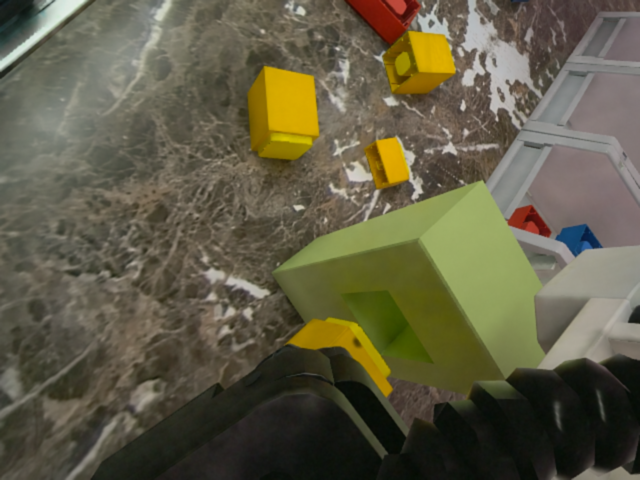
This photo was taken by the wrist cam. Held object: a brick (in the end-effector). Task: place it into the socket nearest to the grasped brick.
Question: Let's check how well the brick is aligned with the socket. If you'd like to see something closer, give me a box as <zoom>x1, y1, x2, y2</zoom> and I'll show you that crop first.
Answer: <zoom>300, 250, 500, 450</zoom>
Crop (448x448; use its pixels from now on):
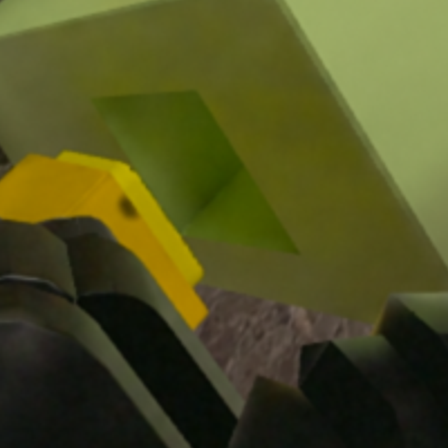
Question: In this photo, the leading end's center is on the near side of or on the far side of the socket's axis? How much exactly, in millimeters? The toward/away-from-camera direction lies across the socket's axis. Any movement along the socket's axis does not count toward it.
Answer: 1.3 mm to the near side
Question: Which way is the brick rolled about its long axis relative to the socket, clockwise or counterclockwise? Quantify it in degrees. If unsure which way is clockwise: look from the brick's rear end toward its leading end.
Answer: 2.1° clockwise
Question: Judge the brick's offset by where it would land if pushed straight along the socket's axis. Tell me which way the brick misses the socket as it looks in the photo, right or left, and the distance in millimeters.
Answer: Left, 2.3 millimeters
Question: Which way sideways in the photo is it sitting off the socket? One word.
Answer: left
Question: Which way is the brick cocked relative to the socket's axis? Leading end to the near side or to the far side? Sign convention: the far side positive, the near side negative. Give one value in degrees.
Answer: -4.9
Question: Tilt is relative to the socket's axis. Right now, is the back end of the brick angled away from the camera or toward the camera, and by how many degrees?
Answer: Away from the camera, 4.9 degrees
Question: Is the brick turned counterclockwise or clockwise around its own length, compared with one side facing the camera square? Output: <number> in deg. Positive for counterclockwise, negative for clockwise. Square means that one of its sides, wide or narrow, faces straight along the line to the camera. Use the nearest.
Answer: -27.7
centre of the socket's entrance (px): x=187, y=170
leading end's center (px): x=130, y=210
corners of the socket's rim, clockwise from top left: x=89, y=97, x=196, y=90, x=301, y=255, x=179, y=235
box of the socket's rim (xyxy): [89, 90, 301, 255]
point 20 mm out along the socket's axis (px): x=119, y=239
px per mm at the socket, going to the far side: 2.3
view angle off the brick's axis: 72.3°
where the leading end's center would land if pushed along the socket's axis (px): x=180, y=159
